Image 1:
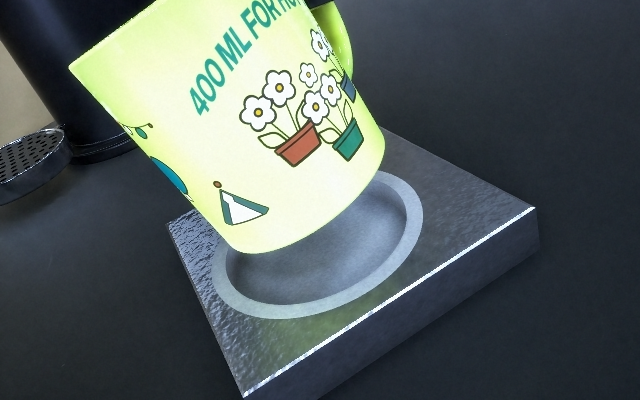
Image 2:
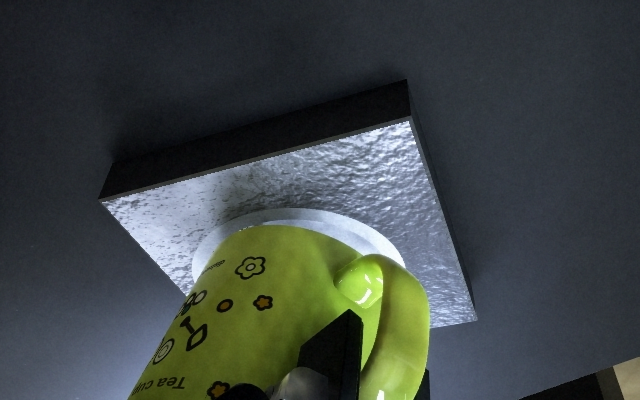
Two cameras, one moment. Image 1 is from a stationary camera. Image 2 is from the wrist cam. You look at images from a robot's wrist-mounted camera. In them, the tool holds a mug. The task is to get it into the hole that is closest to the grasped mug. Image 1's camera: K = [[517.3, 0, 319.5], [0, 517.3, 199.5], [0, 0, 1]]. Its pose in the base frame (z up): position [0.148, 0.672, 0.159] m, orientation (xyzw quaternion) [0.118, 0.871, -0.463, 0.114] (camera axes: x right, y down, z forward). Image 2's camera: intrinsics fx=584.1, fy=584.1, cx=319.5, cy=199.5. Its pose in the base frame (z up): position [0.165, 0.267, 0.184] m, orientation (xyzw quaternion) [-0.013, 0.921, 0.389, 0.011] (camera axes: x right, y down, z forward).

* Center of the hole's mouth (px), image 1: (313, 232)
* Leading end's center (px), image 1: (303, 186)
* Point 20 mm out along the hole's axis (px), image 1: (298, 197)
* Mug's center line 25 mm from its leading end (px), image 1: (272, 143)
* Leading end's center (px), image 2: (301, 295)
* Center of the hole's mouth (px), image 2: (299, 281)
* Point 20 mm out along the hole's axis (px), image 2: (296, 318)
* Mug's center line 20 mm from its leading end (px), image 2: (287, 333)
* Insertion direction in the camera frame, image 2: [0.03, -0.72, 0.70]
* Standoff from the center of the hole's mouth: 16.8 mm
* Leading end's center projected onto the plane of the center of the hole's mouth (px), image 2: (303, 264)
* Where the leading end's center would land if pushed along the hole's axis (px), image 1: (315, 214)
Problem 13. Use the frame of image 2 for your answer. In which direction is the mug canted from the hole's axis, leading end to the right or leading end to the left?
Right
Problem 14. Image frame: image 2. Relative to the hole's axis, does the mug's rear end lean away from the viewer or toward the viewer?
Toward
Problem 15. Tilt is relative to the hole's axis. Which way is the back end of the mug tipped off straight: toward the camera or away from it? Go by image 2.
The back end is tipped toward the camera.
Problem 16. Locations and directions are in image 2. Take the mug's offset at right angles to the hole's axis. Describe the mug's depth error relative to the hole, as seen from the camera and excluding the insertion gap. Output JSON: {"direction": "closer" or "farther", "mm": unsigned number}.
{"direction": "closer", "mm": 12.8}
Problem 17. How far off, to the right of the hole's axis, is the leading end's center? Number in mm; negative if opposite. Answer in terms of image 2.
1.7
